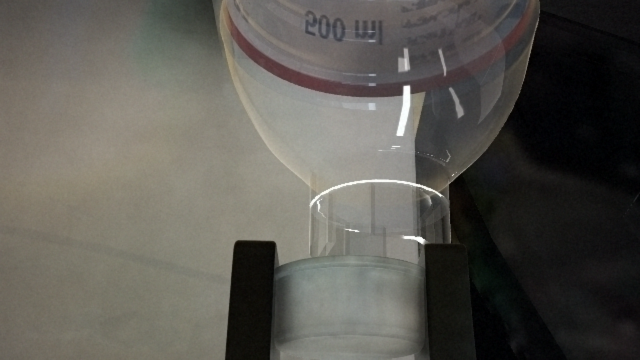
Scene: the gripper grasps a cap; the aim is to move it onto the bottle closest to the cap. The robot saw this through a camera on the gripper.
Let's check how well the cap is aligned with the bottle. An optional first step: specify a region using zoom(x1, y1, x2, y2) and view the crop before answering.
zoom(160, 60, 460, 360)
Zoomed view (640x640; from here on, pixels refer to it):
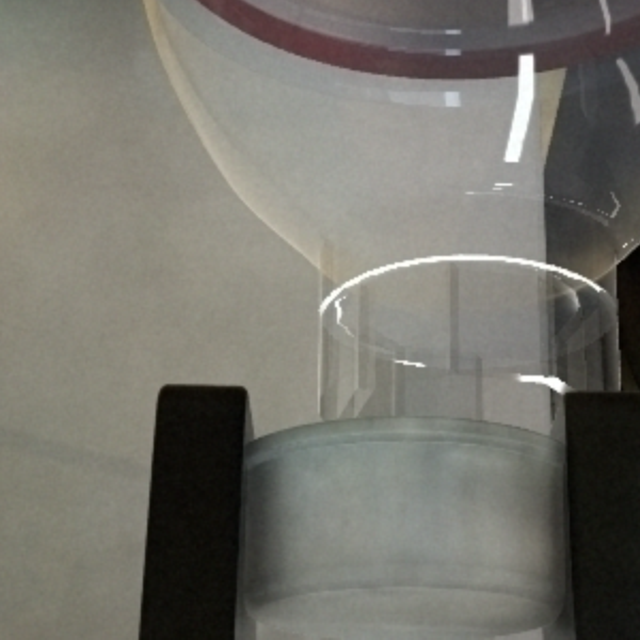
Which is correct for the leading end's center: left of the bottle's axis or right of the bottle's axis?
left
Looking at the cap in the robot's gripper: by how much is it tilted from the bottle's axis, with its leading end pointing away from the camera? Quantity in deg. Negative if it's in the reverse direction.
-1
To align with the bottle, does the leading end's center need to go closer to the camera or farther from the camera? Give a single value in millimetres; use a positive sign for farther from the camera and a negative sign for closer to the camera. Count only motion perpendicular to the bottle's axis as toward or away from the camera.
-1.7
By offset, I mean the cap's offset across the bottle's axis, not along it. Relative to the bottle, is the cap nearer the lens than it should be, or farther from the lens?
Farther
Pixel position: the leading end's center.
(404, 467)
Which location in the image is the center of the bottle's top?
(468, 414)
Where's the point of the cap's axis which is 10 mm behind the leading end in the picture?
(405, 587)
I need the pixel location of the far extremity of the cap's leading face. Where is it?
(407, 510)
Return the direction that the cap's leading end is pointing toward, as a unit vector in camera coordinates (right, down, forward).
[0.01, -0.92, 0.40]
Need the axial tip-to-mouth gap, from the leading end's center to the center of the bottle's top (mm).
4.1 mm
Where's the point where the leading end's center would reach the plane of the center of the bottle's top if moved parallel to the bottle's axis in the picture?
(404, 420)
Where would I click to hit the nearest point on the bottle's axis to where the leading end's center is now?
(469, 461)
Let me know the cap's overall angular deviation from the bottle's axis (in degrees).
1 degree
